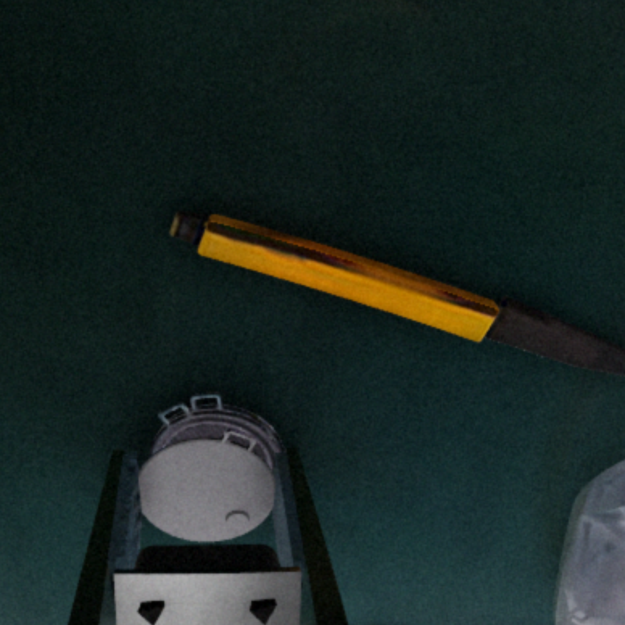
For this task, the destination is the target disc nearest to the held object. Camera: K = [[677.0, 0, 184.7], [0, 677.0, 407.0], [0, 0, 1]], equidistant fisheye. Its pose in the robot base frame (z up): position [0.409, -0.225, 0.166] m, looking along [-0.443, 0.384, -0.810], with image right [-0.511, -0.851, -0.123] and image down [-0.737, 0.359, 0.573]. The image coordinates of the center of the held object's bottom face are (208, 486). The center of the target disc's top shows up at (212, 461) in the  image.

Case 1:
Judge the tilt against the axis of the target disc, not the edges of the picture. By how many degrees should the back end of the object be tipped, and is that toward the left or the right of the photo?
5°, toward the left.
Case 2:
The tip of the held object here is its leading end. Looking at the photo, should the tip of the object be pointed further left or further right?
It should be pointed further right.
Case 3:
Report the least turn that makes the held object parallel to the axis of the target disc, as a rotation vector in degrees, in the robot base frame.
[-4, 4, 0]
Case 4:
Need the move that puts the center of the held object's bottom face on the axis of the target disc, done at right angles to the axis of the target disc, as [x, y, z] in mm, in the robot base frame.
[0.0, 0.1, 0.0]
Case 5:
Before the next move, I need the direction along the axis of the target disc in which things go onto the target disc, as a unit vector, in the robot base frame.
[0.00, 0.00, -1.00]
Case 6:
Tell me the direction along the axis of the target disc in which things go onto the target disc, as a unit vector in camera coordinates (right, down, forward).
[0.12, -0.57, 0.81]
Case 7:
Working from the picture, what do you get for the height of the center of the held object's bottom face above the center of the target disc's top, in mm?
11 mm
